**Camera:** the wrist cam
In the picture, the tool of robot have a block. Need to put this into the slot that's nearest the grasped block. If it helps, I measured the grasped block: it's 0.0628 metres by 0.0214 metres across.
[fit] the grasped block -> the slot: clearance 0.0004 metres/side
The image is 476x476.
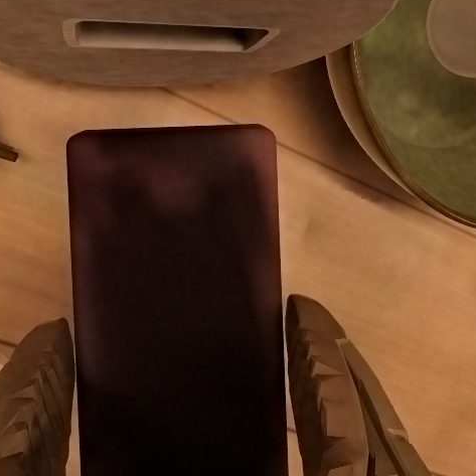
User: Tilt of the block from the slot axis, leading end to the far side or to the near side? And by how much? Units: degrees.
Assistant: 14.5° to the near side
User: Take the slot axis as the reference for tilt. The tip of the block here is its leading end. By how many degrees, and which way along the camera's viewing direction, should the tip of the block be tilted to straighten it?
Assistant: 14.5° away from the camera
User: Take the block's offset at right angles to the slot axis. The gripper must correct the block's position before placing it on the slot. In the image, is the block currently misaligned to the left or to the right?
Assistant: To the left
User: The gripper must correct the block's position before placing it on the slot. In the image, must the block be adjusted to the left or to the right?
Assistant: To the right
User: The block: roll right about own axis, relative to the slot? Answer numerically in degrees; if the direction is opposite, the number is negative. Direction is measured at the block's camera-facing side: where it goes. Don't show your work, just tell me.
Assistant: -15.4
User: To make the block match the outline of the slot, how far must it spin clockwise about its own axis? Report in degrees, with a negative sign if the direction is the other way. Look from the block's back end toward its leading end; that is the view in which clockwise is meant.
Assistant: 15.4
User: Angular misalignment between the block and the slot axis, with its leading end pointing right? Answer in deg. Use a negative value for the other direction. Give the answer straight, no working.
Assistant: 0.2
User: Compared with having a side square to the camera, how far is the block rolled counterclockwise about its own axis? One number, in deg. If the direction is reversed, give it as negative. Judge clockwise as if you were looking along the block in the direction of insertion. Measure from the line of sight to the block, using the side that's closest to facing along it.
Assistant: 2.5
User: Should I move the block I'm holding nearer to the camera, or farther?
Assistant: I should move it farther.
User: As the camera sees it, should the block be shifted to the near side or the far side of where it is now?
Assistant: the far side
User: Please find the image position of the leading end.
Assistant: x=170, y=127
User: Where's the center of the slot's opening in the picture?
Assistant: x=171, y=37
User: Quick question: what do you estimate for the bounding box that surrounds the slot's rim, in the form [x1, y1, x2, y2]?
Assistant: [74, 20, 273, 51]
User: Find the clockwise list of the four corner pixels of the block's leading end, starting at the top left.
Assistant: x=65, y=135, x=83, y=127, x=261, y=121, x=274, y=127
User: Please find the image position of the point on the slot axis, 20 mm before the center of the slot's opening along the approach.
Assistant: x=174, y=95
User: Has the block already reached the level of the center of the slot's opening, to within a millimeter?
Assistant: No
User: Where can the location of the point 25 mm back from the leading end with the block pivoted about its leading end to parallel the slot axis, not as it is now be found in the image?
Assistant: x=173, y=210
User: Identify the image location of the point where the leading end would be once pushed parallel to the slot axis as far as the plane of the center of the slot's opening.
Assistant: x=166, y=36
